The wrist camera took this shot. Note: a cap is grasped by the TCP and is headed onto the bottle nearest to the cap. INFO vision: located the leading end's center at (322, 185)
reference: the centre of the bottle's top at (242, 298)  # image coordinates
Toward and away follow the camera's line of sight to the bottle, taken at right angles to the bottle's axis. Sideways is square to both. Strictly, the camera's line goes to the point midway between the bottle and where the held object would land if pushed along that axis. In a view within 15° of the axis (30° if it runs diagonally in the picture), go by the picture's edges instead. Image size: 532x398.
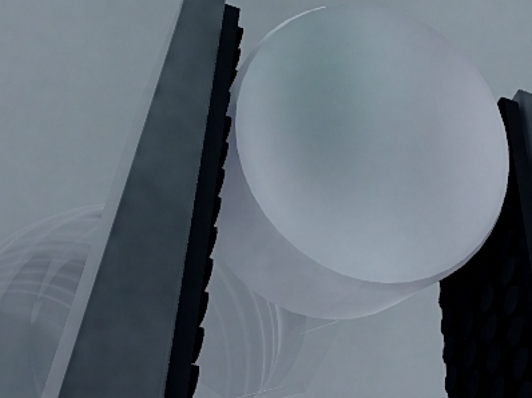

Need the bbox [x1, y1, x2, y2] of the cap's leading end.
[191, 63, 443, 320]
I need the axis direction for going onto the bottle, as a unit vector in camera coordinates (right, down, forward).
[-0.41, 0.36, 0.84]
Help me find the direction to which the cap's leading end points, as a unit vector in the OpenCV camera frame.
[-0.34, 0.42, 0.84]
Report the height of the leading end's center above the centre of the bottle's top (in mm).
12.7
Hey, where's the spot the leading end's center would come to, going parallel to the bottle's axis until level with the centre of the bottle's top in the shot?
(284, 208)
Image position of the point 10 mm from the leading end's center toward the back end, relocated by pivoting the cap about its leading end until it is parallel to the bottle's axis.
(356, 165)
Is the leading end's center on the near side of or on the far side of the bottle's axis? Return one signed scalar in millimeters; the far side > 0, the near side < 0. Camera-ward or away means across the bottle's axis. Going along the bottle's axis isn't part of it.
+10.8
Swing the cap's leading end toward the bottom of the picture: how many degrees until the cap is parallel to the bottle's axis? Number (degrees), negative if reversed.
-5
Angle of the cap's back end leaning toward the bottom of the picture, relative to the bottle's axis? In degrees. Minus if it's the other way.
-5
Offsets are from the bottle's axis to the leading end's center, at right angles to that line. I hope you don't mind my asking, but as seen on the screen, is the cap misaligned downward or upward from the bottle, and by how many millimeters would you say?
Upward, 7.6 mm
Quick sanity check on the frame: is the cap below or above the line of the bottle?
Above
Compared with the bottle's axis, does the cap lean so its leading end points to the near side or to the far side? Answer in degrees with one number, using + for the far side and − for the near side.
+2
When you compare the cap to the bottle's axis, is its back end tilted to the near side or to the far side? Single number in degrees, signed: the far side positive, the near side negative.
-2
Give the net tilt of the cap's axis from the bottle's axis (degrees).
5
